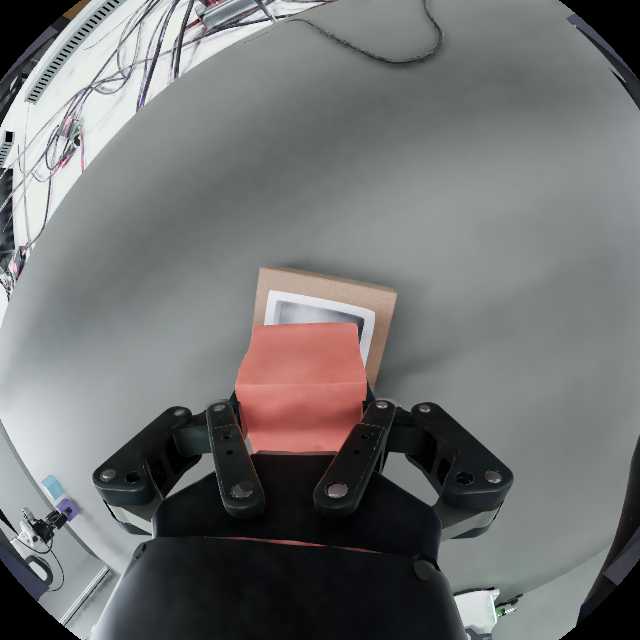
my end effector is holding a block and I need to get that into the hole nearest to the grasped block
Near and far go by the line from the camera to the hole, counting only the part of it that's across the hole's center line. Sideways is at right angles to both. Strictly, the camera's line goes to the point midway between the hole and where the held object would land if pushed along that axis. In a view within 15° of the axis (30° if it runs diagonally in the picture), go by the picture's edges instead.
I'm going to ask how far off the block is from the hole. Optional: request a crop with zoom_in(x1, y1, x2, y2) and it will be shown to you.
zoom_in(230, 230, 440, 440)
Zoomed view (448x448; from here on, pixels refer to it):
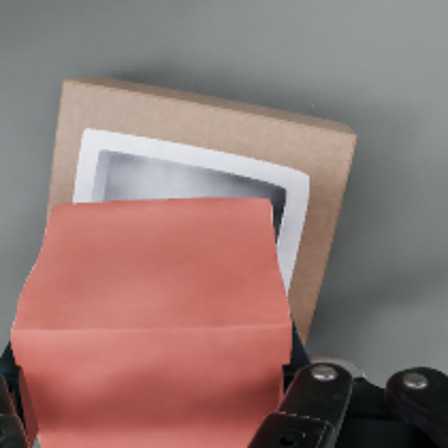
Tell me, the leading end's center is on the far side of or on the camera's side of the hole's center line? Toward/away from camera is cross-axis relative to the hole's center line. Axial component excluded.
far side
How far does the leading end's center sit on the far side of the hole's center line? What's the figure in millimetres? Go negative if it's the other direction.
3.0
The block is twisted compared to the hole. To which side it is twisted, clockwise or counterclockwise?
Counterclockwise
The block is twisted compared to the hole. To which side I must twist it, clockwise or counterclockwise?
Clockwise
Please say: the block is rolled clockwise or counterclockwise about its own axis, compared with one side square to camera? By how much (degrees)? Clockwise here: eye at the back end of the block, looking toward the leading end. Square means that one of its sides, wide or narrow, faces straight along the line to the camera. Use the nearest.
counterclockwise, 4 degrees
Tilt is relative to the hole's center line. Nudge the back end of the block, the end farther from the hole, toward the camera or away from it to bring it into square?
Toward the camera
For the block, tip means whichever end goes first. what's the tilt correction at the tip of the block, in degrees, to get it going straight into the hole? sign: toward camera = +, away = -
-7°
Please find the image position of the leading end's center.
(167,284)
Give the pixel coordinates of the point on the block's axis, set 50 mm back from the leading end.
(164,401)
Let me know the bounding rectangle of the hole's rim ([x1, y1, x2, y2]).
[77, 146, 292, 352]
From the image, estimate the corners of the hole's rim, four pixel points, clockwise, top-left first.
(98,146), (292,185), (253,352), (77,309)
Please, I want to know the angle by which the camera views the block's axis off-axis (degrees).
35 degrees
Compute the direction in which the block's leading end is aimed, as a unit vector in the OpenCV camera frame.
[-0.02, -0.44, 0.90]
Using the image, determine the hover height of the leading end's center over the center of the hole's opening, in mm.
20.5 mm
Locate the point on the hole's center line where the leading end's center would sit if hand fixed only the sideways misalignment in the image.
(165,273)
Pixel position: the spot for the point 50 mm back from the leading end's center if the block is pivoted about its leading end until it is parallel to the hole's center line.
(123,362)
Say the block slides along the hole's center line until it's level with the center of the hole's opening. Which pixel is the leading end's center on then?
(179,262)
